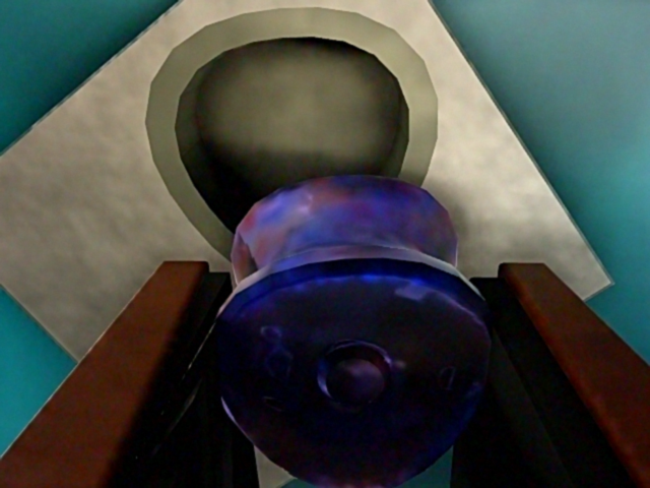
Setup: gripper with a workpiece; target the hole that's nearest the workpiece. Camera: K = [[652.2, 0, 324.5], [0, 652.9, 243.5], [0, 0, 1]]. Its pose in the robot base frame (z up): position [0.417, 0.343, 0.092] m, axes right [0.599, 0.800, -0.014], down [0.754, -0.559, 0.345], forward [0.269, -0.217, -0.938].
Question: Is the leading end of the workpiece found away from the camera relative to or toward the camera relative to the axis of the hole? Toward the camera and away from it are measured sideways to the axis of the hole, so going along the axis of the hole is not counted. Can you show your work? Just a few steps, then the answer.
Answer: Leading end at x=345, y=269, hole at x=293, y=149
Gap along the axis ≈ 6.1 mm
Pushed straight in, it lands at x=344, y=249
Its miss has a component of 95.4 px away from the camera
Scale that way ≈ 8.37 px/mm
Offset = 95.4 / 8.37 = 11.4 mm
Final answer: Away
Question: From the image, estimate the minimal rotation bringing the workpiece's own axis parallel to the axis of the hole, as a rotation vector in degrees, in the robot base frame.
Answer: [-1, -4, 0]
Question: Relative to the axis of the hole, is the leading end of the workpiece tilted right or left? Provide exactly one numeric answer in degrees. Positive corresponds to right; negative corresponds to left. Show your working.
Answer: Leading end at x=345, y=269
20 mm back along its center line: x=354, y=377
If it were straight, that would be at x=349, y=364
The difference has a component of 6.2 px right
At about 12.37 px/mm, that's 6.2 / 12.37 = 0.5 mm
Its rear end leans asin(0.5 / 20) = 1° that way, so its leading end points left
Final answer: -1
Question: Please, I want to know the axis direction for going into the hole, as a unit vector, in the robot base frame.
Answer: [0.00, 0.00, -1.00]
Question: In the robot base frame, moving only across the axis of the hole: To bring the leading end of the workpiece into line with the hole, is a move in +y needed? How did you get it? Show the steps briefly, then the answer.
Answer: Move right ≈ -6.6 mm, along [0.66, 0.75, 0.00]
Move away from the camera ≈ -11.4 mm, along [0.75, -0.66, 0.00]
y: -6.6 × 0.75 + -11.4 × -0.66 = 2.6 mm
Final answer: Yes
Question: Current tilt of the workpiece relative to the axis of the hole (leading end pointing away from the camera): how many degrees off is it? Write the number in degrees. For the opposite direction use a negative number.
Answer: -4
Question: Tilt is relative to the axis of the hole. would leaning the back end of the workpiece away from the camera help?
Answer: no
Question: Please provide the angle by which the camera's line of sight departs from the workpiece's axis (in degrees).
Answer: 26°
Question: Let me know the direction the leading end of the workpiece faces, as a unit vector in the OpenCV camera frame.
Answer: [-0.01, -0.40, 0.91]
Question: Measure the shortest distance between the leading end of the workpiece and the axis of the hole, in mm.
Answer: 13.2 mm
